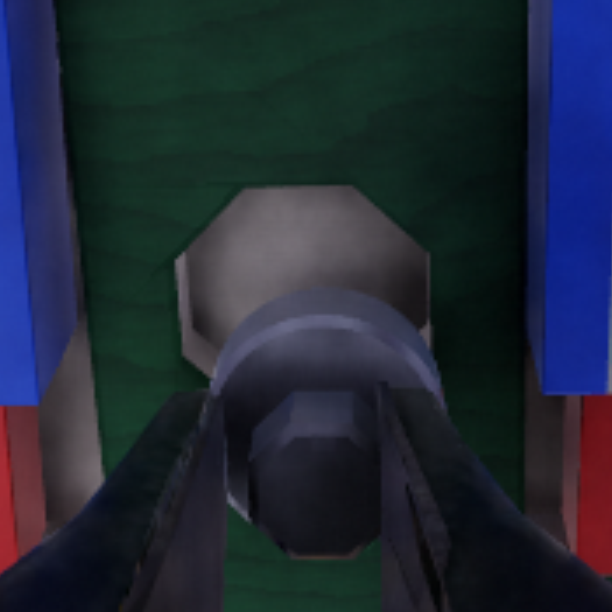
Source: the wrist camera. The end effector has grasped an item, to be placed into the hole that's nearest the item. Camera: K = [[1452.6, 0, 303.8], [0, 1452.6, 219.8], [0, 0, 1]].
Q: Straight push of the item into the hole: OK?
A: No. Swing the item's back end 7 deg further from the camera, pivoting on its leading end. Shift the item 4 mm to the left and 8 mm nearer to the camera. Then push it straight in.
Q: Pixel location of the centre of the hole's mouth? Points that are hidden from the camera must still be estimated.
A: (303, 309)
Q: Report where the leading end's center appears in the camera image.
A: (326, 395)
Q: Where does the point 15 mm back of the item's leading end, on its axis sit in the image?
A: (324, 444)
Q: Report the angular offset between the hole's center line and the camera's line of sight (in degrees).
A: 24
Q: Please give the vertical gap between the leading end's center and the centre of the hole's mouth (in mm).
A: 5
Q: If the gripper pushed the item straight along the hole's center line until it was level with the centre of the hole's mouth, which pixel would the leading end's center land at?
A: (327, 375)
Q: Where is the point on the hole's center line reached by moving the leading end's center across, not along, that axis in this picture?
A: (300, 327)
